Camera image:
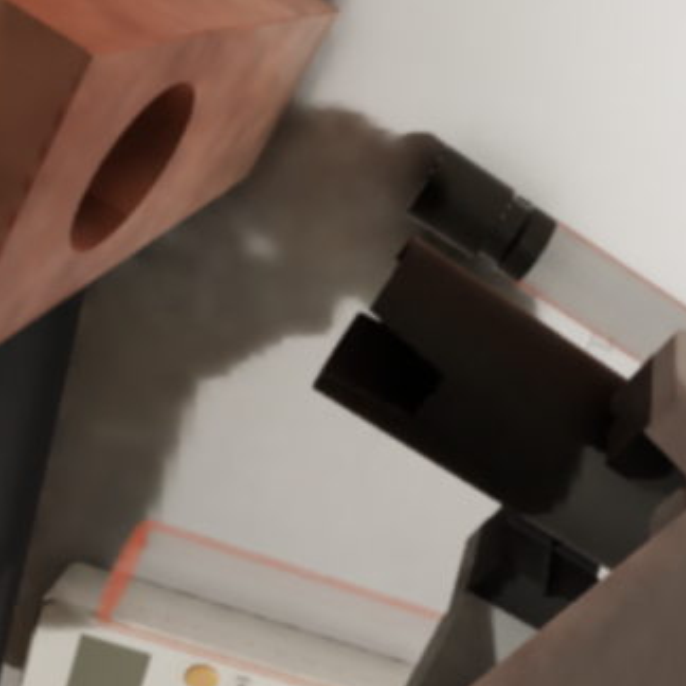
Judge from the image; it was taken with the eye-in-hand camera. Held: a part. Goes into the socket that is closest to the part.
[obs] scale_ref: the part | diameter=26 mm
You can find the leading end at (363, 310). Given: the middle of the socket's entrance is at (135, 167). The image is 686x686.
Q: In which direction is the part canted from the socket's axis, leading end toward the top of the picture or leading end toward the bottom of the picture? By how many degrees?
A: up, 1.3 degrees
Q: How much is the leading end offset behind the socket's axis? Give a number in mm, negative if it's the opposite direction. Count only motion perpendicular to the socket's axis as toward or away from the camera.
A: -4.2
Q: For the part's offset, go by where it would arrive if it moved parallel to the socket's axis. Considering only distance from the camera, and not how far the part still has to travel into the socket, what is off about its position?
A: It is too close to the camera
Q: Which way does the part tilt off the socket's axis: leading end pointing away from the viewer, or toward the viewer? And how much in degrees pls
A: toward, 0.7 degrees
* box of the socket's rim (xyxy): [70, 82, 194, 251]
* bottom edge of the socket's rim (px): (78, 252)
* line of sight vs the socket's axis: 75.4 degrees
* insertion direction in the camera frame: [-0.83, -0.53, -0.19]
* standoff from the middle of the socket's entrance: 37.1 mm
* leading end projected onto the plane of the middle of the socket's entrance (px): (126, 165)
